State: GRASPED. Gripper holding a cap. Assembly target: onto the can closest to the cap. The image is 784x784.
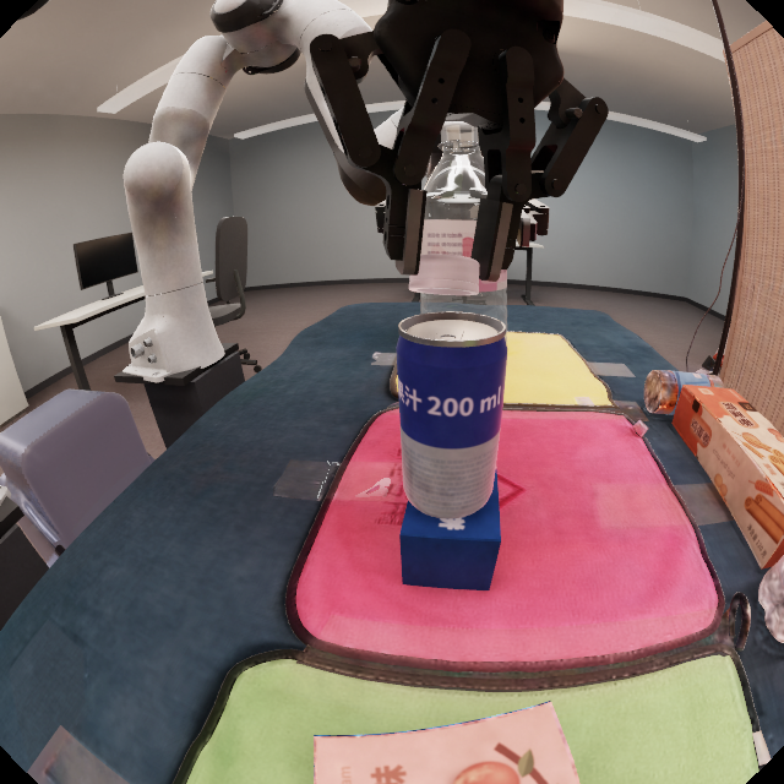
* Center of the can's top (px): [452, 329]
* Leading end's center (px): [443, 291]
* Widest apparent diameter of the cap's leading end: 70 px
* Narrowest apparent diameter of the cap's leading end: 7 px
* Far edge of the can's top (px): [451, 317]
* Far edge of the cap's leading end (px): [443, 294]
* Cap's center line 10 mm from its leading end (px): [444, 270]
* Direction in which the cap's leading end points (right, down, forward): [-0.05, 0.98, 0.18]
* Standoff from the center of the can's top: 17.9 mm
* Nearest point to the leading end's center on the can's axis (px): [452, 292]
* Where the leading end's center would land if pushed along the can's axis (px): [443, 328]

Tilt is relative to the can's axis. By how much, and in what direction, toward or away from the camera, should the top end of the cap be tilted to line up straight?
16° toward the camera

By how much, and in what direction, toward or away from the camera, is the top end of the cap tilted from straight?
16° away from the camera

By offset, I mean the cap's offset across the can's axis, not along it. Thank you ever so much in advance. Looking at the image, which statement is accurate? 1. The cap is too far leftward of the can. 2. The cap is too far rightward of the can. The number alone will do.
1

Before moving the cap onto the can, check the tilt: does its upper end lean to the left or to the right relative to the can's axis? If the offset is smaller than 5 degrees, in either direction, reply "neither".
neither
